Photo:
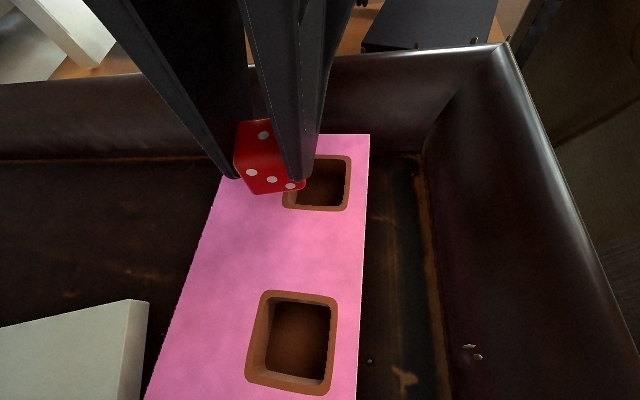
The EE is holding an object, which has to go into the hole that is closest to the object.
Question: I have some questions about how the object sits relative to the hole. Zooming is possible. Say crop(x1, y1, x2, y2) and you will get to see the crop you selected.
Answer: crop(210, 120, 420, 330)
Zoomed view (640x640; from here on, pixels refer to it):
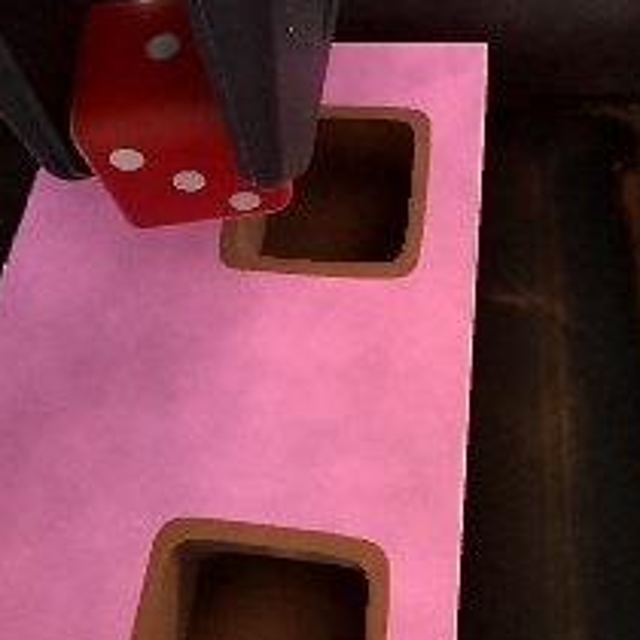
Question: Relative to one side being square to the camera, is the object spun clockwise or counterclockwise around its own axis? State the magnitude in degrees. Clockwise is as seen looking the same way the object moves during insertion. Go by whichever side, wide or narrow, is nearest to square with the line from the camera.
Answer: clockwise, 18°
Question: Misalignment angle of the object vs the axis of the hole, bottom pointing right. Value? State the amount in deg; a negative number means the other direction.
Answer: -2
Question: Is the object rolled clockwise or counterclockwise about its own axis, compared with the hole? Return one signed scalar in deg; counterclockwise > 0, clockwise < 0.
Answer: 13
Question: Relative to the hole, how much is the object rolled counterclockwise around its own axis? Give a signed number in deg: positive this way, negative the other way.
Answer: 13
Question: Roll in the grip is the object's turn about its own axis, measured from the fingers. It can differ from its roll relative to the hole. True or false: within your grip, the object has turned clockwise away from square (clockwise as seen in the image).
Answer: False
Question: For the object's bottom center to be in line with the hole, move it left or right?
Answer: right
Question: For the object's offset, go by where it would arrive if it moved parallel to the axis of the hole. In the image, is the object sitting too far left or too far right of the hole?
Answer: Left
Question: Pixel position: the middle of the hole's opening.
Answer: (326, 185)
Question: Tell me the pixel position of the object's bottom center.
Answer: (213, 164)
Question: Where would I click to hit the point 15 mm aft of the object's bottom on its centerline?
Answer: (162, 46)
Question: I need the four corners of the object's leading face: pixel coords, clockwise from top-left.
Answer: (139, 116), (287, 94), (296, 217), (131, 240)
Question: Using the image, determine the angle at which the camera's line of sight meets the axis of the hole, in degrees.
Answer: 33°
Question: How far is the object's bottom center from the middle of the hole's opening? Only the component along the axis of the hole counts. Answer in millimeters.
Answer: 10.0 mm
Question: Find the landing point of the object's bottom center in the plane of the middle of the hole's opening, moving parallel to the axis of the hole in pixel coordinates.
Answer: (240, 217)
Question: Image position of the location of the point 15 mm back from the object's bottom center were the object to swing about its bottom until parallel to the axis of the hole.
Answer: (158, 54)
